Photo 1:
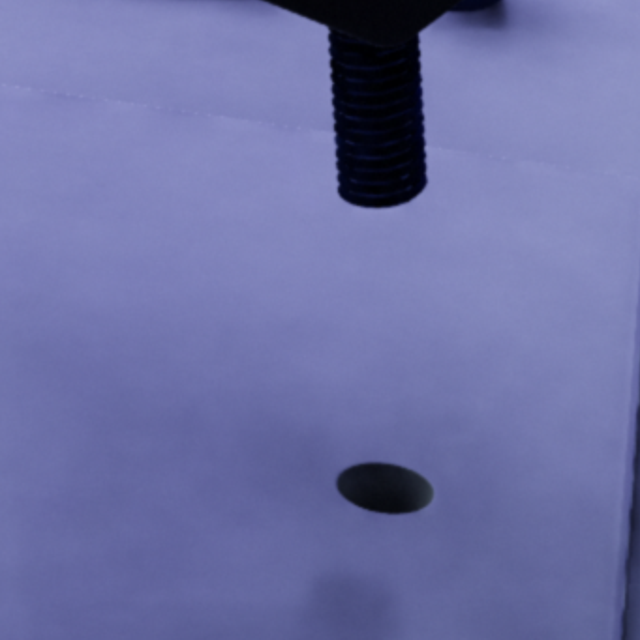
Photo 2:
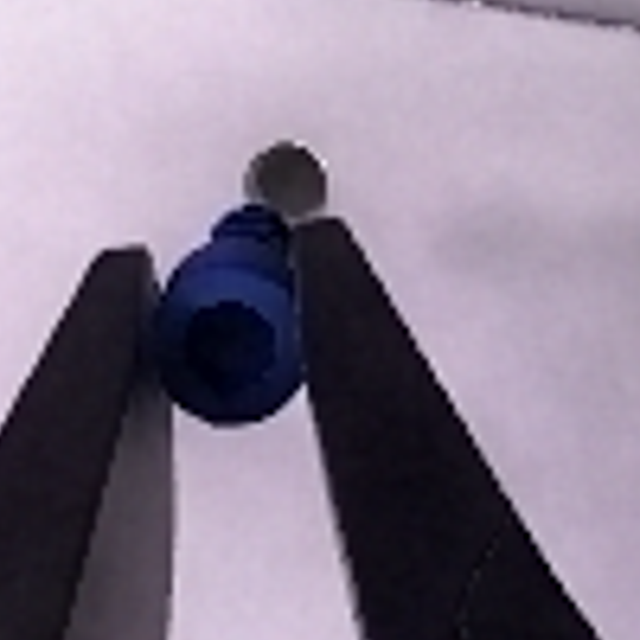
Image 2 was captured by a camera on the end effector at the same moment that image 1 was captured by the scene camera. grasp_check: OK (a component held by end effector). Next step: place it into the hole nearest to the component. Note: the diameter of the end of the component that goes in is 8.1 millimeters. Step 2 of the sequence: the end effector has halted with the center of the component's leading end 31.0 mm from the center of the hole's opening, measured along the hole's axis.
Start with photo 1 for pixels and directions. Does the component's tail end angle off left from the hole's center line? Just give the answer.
Yes
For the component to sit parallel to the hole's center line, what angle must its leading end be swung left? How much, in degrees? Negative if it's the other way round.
9.8
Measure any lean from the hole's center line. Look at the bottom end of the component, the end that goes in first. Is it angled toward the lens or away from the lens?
away
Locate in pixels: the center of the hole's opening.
(385, 487)
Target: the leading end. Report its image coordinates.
(382, 187)
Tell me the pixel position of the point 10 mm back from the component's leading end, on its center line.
(376, 90)
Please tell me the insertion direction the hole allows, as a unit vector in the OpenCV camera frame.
[-0.09, 0.87, 0.48]
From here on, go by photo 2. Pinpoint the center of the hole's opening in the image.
(285, 184)
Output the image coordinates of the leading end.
(252, 246)
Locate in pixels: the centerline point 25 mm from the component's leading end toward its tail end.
(232, 332)
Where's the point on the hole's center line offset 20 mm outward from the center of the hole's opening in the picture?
(271, 195)
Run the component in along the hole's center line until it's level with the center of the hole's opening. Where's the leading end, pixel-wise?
(277, 221)
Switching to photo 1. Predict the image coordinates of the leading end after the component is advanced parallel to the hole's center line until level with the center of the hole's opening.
(342, 479)
